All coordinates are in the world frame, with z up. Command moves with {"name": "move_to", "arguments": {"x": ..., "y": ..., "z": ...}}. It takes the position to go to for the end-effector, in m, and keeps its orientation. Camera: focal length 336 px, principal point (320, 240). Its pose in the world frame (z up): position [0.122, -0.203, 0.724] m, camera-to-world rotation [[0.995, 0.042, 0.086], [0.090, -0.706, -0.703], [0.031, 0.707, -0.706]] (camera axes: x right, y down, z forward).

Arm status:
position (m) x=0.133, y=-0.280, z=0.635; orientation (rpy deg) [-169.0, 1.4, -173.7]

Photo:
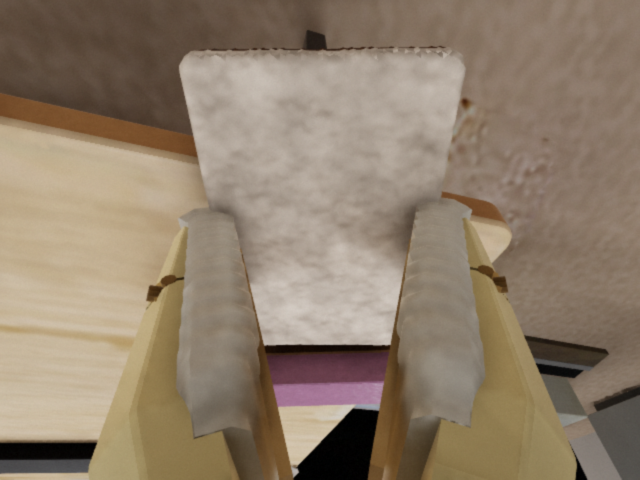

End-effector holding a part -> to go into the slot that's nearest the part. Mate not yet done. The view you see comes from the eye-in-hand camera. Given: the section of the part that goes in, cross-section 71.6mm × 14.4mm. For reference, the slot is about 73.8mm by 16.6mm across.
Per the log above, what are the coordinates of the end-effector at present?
x=0.133, y=-0.280, z=0.635
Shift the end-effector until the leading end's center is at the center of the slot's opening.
{"name": "move_to", "arguments": {"x": 0.128, "y": -0.285, "z": 0.632}}
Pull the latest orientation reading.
[-169.0, 1.4, -173.7]
